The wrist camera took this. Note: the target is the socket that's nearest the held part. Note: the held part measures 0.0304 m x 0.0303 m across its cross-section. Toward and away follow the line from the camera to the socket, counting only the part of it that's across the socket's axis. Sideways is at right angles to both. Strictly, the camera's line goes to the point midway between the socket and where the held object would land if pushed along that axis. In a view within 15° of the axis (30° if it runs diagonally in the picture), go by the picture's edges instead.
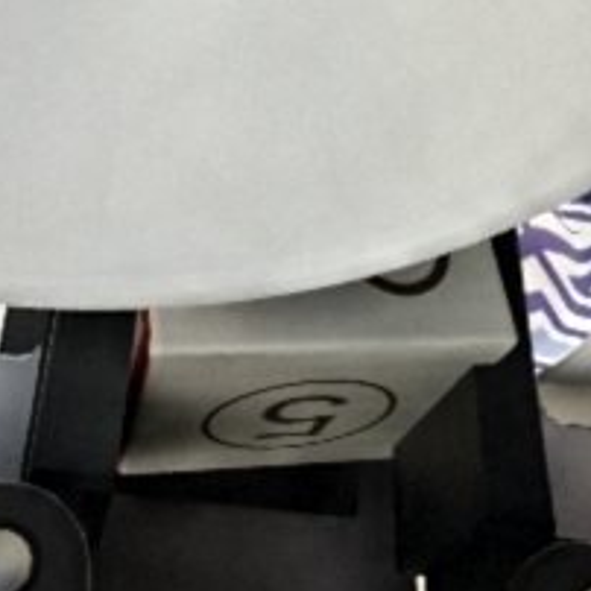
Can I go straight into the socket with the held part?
Not yet. Turn the held part 10° clockwise, as seen from its back end. Then slide it straight in.

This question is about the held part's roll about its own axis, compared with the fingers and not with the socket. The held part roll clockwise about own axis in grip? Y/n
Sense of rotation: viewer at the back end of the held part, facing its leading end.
no
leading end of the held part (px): [247, 334]
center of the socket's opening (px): [232, 373]
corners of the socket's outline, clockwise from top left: [118, 243], [357, 277], [358, 518], [81, 489]
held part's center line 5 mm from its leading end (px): [256, 315]
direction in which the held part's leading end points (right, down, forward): [-0.21, 0.51, 0.83]

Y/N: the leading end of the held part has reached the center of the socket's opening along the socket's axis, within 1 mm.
no
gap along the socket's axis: 10.9 mm
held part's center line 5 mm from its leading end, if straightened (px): [256, 315]
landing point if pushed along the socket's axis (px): [230, 371]
